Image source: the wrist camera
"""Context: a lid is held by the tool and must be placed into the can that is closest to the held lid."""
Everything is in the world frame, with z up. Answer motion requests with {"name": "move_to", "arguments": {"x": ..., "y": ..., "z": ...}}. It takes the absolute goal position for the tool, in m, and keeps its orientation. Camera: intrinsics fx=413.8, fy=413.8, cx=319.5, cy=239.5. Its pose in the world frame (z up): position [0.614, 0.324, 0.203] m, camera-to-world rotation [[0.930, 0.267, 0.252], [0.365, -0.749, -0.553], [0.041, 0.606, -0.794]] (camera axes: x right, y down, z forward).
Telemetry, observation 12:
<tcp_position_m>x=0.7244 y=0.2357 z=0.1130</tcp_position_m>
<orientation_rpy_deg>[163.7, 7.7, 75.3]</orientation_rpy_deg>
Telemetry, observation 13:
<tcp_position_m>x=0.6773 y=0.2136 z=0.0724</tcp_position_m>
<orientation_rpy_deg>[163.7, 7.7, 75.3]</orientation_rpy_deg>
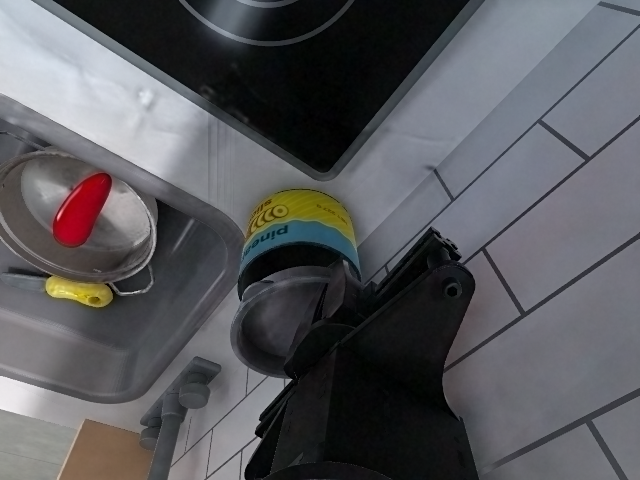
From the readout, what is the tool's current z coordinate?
0.0724 m
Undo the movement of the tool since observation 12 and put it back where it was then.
{"name": "move_to", "arguments": {"x": 0.7244, "y": 0.2357, "z": 0.1130}}
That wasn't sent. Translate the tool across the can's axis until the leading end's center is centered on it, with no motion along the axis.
{"name": "move_to", "arguments": {"x": 0.6784, "y": 0.2106, "z": 0.0724}}
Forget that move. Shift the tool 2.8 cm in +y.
{"name": "move_to", "arguments": {"x": 0.6773, "y": 0.2416, "z": 0.0724}}
